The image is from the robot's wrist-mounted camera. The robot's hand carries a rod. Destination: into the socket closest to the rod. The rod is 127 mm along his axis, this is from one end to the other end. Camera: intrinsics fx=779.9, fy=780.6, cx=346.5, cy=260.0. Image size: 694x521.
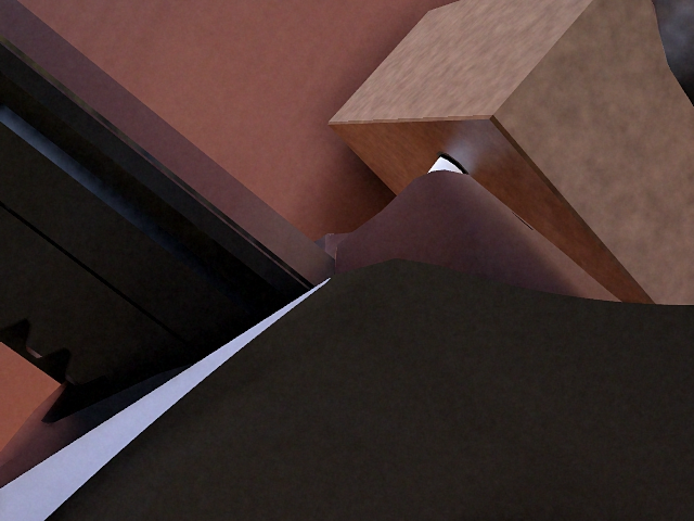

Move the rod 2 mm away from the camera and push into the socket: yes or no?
No. Tilt the rod's rear end 4 deg left and 5 deg toward the camera, pivoting on its leading end. Then make that move, and guide it straight in.
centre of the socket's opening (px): (453, 166)
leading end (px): (451, 166)
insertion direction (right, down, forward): [0.65, -0.75, 0.11]
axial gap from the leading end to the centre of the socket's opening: 1 mm
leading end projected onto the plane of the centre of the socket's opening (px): (455, 162)
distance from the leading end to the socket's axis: 2 mm
